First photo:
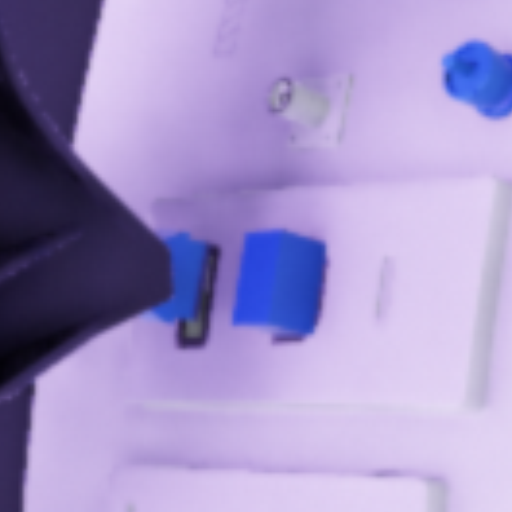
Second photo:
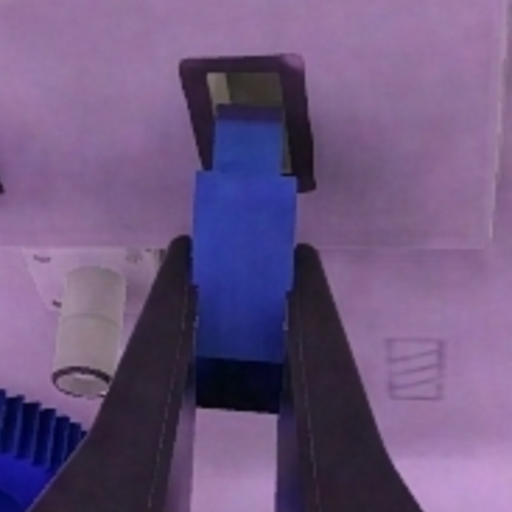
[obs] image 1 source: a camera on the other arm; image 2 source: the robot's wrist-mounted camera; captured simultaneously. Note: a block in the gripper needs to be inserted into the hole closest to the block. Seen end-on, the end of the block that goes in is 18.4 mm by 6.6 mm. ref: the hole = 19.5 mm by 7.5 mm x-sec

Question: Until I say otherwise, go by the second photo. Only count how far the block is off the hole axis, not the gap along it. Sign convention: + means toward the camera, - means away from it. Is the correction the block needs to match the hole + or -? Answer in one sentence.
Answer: The correction is +.
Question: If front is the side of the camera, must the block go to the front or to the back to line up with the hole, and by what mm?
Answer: To the front, 3.6 mm.
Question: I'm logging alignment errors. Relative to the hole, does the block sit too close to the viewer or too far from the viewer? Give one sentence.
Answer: It sits too far from the viewer.
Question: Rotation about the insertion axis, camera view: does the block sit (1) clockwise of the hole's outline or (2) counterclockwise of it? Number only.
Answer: 1
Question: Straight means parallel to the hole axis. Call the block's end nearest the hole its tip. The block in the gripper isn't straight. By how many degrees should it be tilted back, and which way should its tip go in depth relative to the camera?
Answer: 4°, tip toward the camera
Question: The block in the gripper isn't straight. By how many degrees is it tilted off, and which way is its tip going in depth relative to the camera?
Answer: 4°, tip away from the camera
